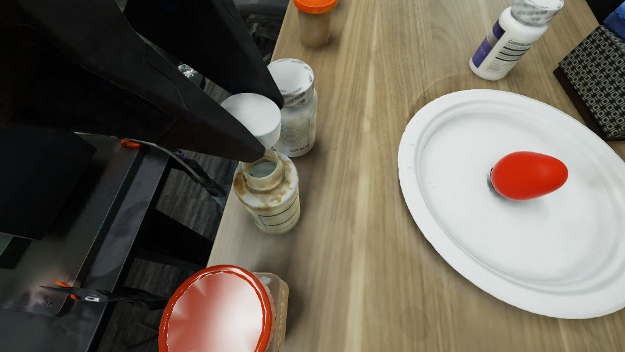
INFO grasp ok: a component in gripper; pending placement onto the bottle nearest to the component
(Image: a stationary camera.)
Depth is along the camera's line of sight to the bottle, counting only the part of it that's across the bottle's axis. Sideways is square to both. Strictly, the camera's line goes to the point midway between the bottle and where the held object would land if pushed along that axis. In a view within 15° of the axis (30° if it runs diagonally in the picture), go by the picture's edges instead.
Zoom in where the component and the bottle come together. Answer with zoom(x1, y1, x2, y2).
zoom(210, 70, 330, 190)
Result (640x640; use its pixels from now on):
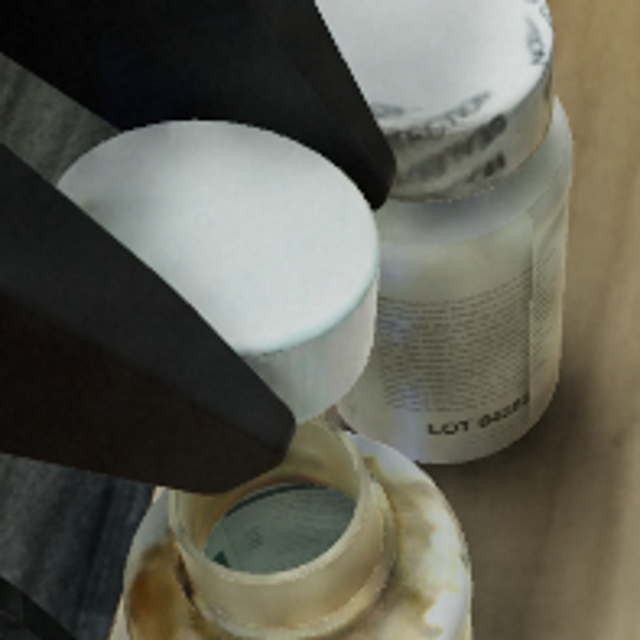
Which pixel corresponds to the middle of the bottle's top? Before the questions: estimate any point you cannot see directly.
(268, 491)
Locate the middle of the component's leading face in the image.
(215, 318)
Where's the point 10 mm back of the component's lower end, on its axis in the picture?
(216, 232)
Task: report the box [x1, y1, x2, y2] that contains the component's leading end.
[50, 207, 373, 442]
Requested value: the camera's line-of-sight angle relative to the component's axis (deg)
43.0
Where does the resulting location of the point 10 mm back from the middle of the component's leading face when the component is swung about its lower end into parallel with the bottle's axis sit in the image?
(190, 242)
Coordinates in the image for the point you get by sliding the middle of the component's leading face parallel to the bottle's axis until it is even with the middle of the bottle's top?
(272, 490)
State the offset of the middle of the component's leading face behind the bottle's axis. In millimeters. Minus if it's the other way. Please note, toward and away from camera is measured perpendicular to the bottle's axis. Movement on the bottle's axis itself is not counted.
0
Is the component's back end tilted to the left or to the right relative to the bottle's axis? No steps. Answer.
Right
